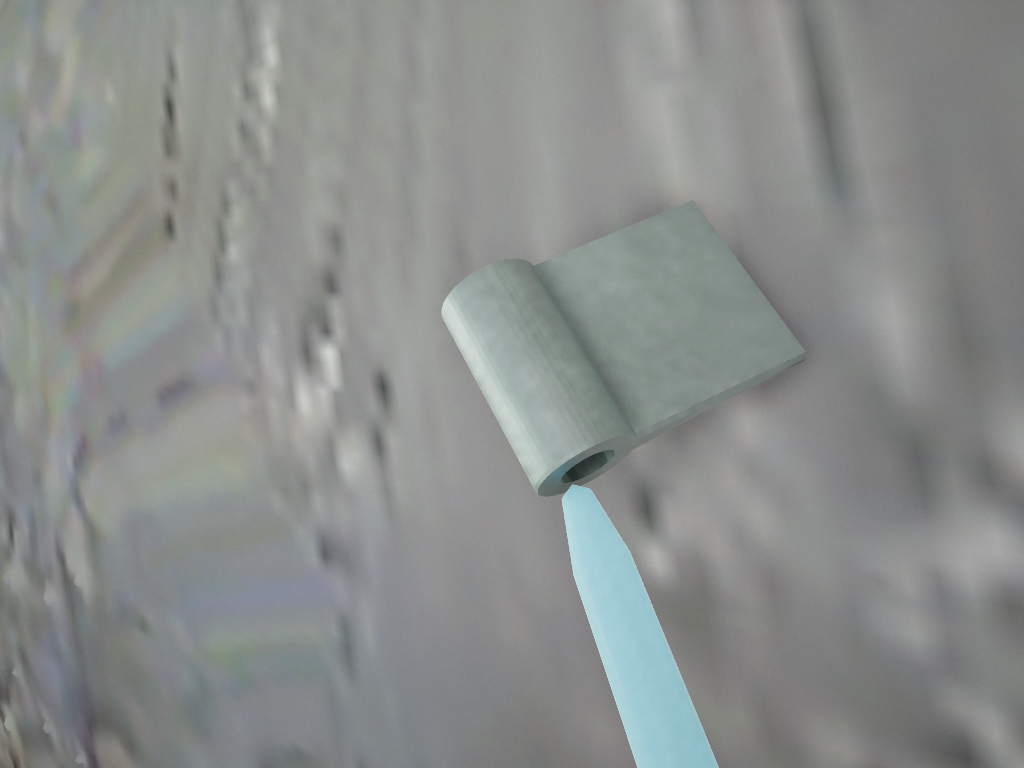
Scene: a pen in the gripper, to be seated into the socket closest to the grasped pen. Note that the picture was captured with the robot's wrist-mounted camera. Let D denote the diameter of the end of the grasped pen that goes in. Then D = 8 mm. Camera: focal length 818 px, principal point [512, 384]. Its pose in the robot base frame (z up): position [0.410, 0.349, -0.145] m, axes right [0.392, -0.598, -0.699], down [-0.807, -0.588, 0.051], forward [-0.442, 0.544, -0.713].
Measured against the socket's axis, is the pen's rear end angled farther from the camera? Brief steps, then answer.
If it were straight, the pen would be seen about 76° from end-on
It's seen about 59° from end-on
Its rear end leans 76 - 59 = 17° closer to the camera, so its leading end points farther from the camera
=> no
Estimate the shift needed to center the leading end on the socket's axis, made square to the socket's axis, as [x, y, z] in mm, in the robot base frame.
[2.3, -0.8, -2.0]
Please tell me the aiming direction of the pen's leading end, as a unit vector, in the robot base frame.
[0.21, 0.93, -0.31]
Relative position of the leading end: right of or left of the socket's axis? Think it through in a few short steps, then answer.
Leading end at [572, 484], socket at [588, 466]
Gap along the axis ≈ 1.1 mm
Pushed straight in, it lands at [568, 477]
Its miss has a component of 22.3 px left
Scale that way ≈ 7.01 px/mm
Offset = 22.3 / 7.01 = 3.2 mm
=> left
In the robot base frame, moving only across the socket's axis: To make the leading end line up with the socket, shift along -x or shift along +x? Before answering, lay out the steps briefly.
Move right ≈ 3.2 mm, along [0.75, -0.24, -0.62]
Move farther from the camera ≈ 0.1 mm, along [-0.59, 0.19, -0.78]
x: 3.2 × 0.75 + 0.1 × -0.59 = 2.3 mm
=> +x
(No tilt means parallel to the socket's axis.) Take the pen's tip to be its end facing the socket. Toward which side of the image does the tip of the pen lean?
Right
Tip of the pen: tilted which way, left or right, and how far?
7° to the right
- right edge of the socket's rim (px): [615, 451]
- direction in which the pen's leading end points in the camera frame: [-0.25, -0.73, 0.63]
